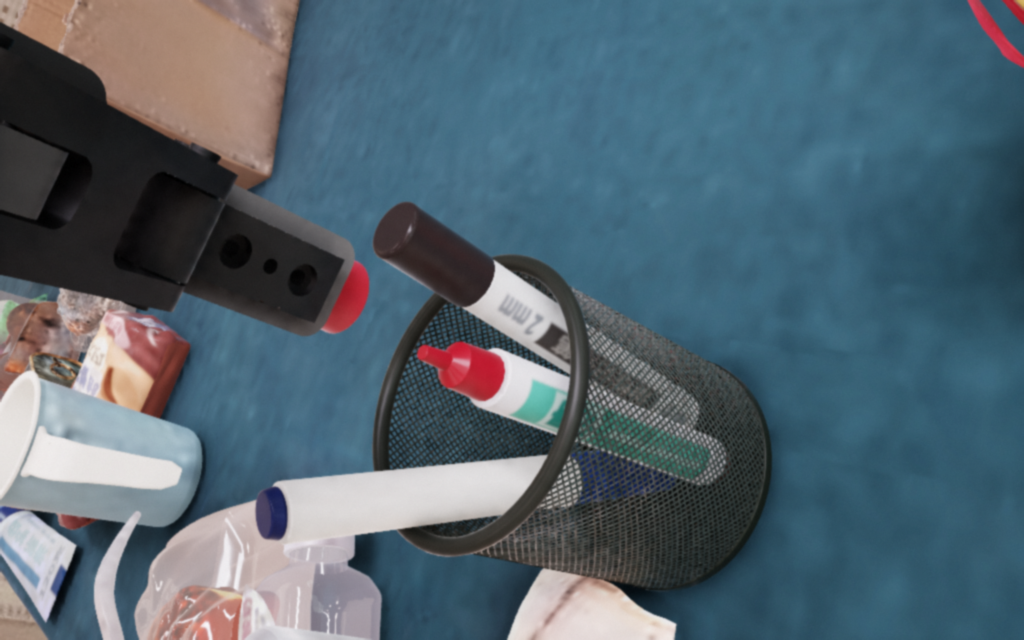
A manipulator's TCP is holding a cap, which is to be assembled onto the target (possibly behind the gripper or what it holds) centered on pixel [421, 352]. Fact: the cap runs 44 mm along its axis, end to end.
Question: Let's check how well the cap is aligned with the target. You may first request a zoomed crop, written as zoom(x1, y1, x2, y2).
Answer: zoom(310, 190, 500, 380)
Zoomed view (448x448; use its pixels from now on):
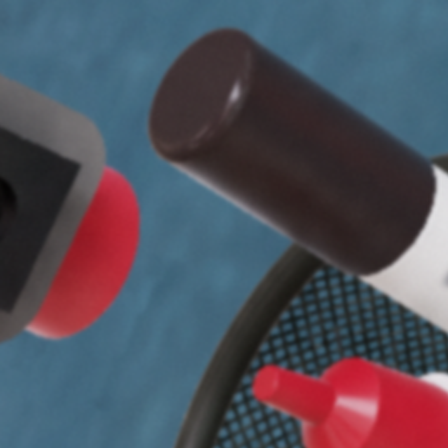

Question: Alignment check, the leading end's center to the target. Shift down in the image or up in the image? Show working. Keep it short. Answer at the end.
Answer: Leading end at [77, 252], target at [263, 382]
Gap along the axis ≈ 27.7 mm
Pushed straight on, it lands at [294, 341]
Its miss has a component of 49.5 px up in the image
Scale that way ≈ 9.56 px/mm
Offset = 49.5 / 9.56 = 5.2 mm
Final answer: down

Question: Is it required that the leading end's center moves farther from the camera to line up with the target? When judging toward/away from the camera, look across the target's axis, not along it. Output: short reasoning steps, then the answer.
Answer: Leading end at [77, 252], target at [263, 382]
Gap along the axis ≈ 27.7 mm
Pushed straight on, it lands at [294, 341]
Its miss has a component of 13.7 px closer to the camera
Scale that way ≈ 5.46 px/mm
Offset = 13.7 / 5.46 = 2.5 mm
Final answer: yes

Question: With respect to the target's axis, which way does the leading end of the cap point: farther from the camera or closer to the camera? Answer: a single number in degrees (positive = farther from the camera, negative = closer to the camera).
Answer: 8

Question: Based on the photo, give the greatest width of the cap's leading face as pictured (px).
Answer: 182

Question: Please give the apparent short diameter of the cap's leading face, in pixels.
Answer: 112

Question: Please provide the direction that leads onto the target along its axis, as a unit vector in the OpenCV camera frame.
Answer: [0.71, 0.32, 0.63]

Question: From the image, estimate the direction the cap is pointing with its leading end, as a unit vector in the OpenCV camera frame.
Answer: [0.61, 0.30, 0.73]
